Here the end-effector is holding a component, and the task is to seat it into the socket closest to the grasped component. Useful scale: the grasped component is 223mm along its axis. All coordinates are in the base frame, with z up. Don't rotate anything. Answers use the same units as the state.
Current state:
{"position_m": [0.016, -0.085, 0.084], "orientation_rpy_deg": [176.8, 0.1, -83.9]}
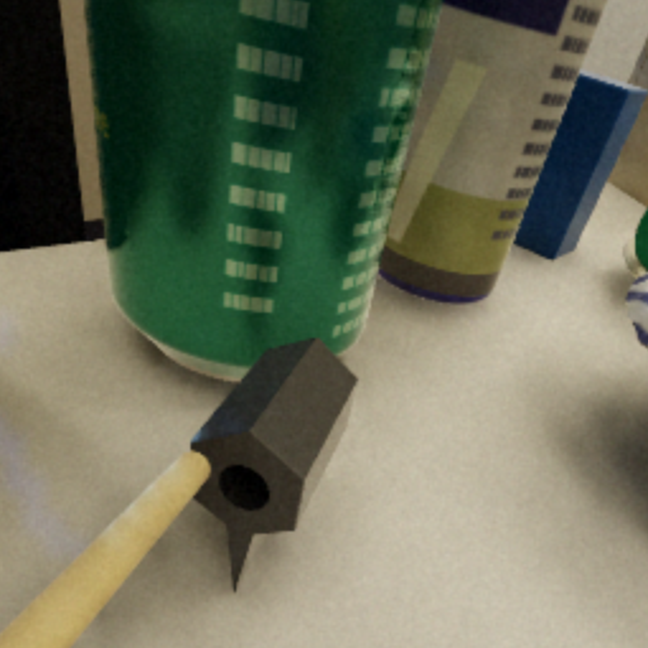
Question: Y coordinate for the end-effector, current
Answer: -0.085 m
